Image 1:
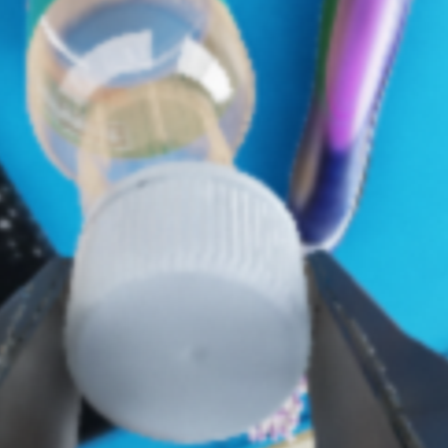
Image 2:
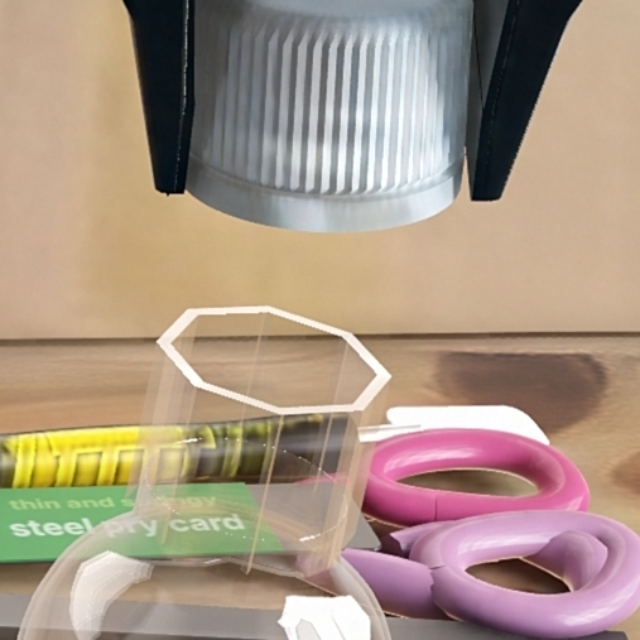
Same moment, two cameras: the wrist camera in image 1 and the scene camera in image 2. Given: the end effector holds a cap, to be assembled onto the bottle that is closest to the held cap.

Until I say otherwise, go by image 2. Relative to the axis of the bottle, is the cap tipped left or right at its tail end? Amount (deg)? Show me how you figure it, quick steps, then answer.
Leading end at [318, 174]
20 mm back along its center line: [328, 5]
If it were straight, that would be at [354, 9]
The difference has a component of 26.2 px left
At about 9.2 px/mm, that's 26.2 / 9.2 = 2.8 mm
Its tail end leans asin(2.8 / 20) = 8° that way, so its leading end points right
Answer: Left, 8°

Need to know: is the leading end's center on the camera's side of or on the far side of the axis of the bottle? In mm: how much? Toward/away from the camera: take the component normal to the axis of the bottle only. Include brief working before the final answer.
Image 2: leading end at [318, 174], bottle at [274, 358]
Image 1: leading end at [188, 256], bottle at [164, 208]
Let g be the gap along the axis, d the offset away from image 2's camera, and s the offset to the right in image 2
s ≈ 0.5 mm
In image 2 it looks 21.0 mm out along the axis: 0.9 g + 0.44 d = 21.0
In image 1 it looks 7.5 mm out along the axis: 0.55 g - 0.8 d + 0.24 s = 7.5
Solving: g = 20.8 mm, d = 5.1 mm
Answer: Far side, 5.1 mm

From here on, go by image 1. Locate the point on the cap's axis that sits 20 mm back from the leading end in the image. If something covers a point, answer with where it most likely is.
[187, 344]

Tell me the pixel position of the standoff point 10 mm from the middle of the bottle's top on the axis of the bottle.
[171, 243]

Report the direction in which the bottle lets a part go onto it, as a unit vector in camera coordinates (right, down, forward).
[-0.15, -0.45, 0.88]

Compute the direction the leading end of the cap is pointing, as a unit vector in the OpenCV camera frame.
[-0.01, -0.43, 0.90]

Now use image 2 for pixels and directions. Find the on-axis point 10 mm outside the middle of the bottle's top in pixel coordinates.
[291, 279]

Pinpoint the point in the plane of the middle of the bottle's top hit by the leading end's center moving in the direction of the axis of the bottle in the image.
[283, 340]

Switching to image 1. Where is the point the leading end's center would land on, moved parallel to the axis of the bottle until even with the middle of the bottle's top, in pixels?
[171, 181]
